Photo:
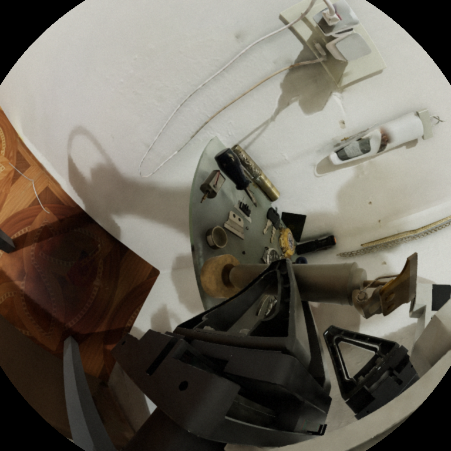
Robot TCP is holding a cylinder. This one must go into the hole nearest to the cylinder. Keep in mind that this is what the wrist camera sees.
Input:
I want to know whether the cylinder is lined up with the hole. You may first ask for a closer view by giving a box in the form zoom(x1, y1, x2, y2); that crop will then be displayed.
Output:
zoom(190, 210, 290, 310)
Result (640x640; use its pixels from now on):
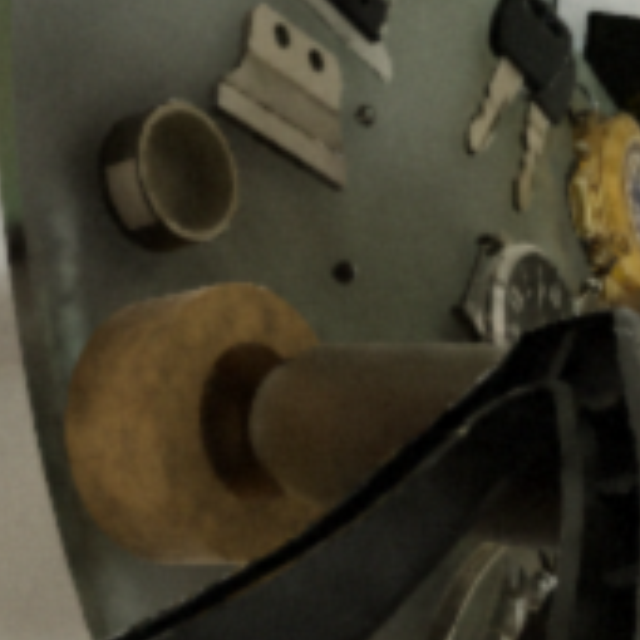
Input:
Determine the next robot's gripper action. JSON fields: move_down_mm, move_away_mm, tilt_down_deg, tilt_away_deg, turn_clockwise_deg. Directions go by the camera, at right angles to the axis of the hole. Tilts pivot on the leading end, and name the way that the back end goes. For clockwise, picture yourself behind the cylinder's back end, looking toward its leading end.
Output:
{"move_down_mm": -0.6, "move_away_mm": -2.9, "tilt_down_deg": -8, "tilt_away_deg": 16, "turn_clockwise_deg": 0}
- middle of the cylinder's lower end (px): (303, 421)
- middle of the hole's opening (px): (257, 422)
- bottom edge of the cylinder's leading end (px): (305, 486)
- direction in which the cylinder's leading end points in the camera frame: [-0.53, 0.15, 0.83]
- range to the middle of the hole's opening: 17.2 cm
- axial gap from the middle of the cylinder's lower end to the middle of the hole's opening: 6 mm
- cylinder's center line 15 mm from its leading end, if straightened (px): (389, 410)
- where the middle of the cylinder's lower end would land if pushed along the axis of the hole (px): (270, 425)
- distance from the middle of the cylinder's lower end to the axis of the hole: 3 mm
